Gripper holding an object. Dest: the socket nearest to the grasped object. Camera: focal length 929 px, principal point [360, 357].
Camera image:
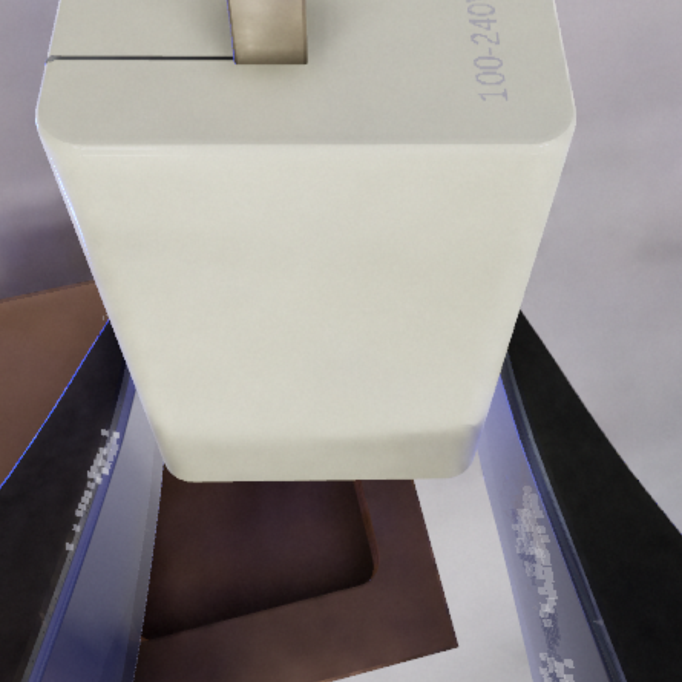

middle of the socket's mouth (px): [233, 514]
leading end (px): [319, 380]
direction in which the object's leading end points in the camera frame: [-0.02, 0.51, 0.86]
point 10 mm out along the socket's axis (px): [228, 506]
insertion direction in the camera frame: [-0.05, 0.29, 0.96]
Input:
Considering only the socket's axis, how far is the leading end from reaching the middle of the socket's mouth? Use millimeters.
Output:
Hard to tell from nearly end-on: probably 14 to 31 mm. A side view would help.
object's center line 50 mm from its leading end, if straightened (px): [323, 242]
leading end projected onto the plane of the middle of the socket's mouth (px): [318, 419]
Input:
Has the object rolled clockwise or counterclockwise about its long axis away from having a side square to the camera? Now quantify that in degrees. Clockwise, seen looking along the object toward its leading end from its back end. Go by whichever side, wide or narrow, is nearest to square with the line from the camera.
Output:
clockwise, 1°
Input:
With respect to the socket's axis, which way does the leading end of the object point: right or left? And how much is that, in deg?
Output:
right, 1°
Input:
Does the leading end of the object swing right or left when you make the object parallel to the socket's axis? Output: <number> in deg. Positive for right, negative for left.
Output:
-1
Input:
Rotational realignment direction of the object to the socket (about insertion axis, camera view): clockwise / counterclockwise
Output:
counterclockwise
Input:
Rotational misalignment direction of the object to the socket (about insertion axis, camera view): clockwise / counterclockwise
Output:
clockwise
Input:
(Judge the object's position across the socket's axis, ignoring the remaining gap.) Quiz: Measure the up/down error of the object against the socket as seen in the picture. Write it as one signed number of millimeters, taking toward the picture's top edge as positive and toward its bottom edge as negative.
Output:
+16 mm
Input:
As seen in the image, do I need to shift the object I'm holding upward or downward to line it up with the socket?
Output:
downward
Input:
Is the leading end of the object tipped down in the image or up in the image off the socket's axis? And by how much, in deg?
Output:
down, 14°
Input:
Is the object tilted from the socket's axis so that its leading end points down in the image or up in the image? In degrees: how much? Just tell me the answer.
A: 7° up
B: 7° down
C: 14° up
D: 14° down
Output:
D
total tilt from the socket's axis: 14°
